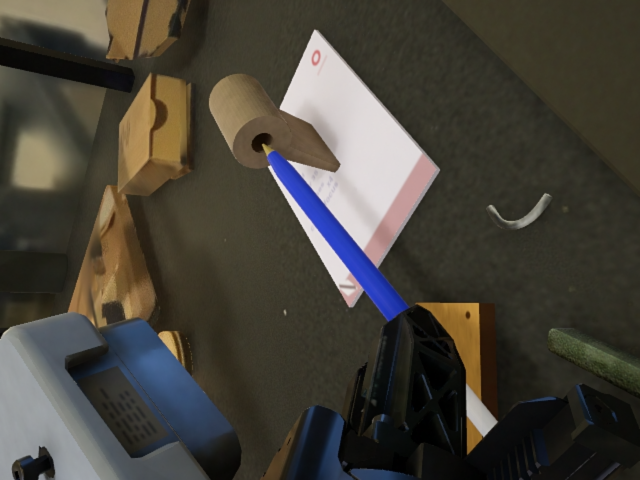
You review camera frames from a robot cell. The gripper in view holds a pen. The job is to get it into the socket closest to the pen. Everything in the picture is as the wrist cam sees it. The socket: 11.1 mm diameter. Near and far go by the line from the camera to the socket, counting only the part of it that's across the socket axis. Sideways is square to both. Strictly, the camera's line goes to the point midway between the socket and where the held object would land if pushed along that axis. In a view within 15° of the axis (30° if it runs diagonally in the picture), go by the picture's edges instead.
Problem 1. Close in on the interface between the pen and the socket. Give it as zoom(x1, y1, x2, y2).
zoom(210, 100, 310, 200)
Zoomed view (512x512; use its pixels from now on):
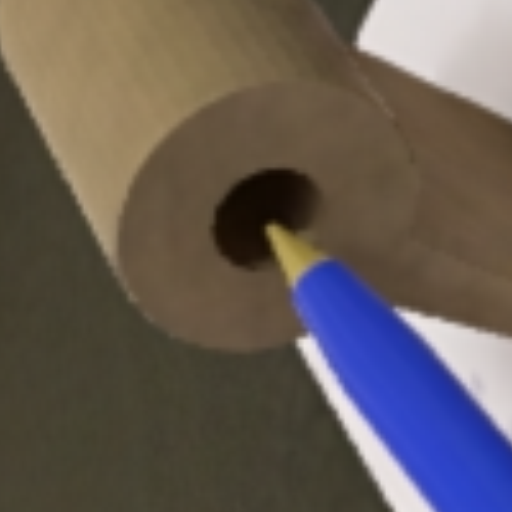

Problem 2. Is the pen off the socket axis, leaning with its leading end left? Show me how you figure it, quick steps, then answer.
Leading end at [271, 227]
30 mm back along its center line: [422, 417]
If it were straight, that would be at [385, 416]
The difference has a component of 31.6 px right
At about 11.69 px/mm, that's 31.6 / 11.69 = 2.7 mm
Its tail end leans asin(2.7 / 30) = 5° that way, so its leading end points left
So: yes

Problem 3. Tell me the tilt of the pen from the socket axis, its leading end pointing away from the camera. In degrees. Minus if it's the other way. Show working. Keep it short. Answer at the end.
If it were straight, the pen would be seen about 38° from end-on
It's seen about 43° from end-on
Its tail end leans 43 - 38 = 5° farther from the camera, so its leading end points closer to the camera
So: -5

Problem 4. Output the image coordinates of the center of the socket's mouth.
[269, 220]

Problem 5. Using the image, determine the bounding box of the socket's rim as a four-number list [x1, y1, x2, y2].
[212, 167, 326, 271]

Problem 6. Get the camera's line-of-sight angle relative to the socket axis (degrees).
38°

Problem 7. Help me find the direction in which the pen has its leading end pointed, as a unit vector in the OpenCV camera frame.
[-0.49, -0.64, 0.59]

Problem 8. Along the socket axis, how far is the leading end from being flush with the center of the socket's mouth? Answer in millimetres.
0.8 mm

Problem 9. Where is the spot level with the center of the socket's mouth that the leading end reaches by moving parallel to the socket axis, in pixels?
[268, 222]
